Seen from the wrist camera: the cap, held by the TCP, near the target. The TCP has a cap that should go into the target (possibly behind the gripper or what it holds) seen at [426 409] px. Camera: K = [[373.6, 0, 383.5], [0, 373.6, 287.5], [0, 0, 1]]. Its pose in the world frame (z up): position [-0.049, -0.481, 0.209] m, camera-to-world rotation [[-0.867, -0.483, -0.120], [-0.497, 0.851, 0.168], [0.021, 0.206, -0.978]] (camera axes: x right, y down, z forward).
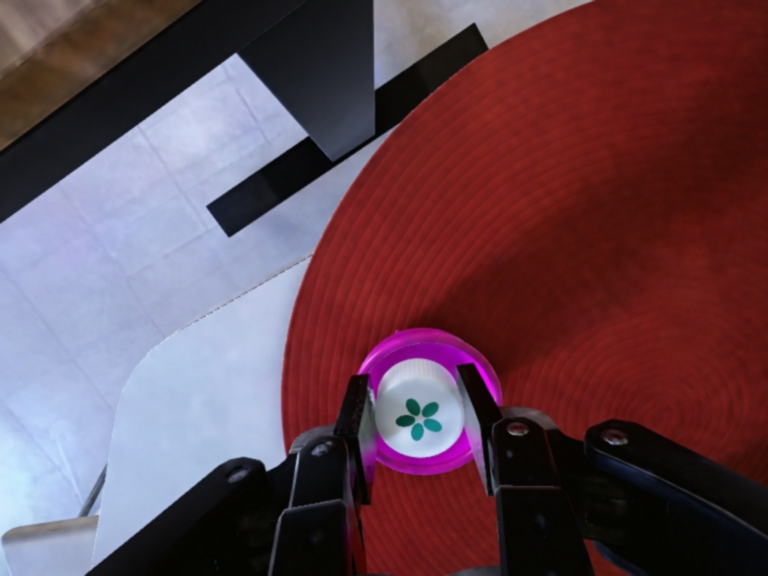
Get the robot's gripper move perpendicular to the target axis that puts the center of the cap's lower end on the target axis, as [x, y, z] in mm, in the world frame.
[-7.6, 5.1, 0.0]
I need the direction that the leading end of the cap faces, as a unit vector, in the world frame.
[-0.06, -0.03, -1.00]
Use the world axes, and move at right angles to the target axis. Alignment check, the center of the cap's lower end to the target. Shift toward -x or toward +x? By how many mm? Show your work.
Move to the right ≈ 2.0 mm, along [-0.73, -0.69, 0.00]
Move further from the camera ≈ 9.0 mm, along [-0.69, 0.73, 0.00]
x: 2.0 × -0.73 + 9.0 × -0.69 = -7.7 mm
So: 7.7 mm -x
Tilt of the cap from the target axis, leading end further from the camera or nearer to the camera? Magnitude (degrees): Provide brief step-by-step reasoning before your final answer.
If it were straight, the cap would be seen about 29° from end-on
It's seen about 27° from end-on
Its back end leans 29 - 27 = 2° nearer to the camera, so its leading end points further from the camera
So: 2 deg further
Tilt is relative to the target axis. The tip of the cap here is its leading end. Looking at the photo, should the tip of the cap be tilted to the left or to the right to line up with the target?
To the left.
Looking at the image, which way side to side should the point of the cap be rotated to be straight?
Left
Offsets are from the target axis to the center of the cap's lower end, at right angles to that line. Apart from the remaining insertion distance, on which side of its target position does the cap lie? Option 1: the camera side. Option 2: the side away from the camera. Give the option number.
1
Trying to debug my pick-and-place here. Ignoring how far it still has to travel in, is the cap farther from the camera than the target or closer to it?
Closer
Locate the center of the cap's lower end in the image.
[417, 395]
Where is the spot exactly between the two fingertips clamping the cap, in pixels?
[416, 393]
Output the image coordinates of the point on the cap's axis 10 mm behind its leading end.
[418, 409]
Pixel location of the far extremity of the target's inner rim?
[440, 468]
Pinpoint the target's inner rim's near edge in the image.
[411, 344]
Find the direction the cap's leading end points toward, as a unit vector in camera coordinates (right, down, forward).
[0.05, -0.20, 0.98]
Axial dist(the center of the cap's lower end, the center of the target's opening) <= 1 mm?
No
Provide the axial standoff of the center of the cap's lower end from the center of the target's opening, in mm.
4.8
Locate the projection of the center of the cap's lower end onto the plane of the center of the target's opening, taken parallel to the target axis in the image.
[416, 389]
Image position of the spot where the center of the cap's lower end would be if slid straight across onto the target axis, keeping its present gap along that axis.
[428, 415]
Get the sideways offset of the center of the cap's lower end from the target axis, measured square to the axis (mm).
9.2
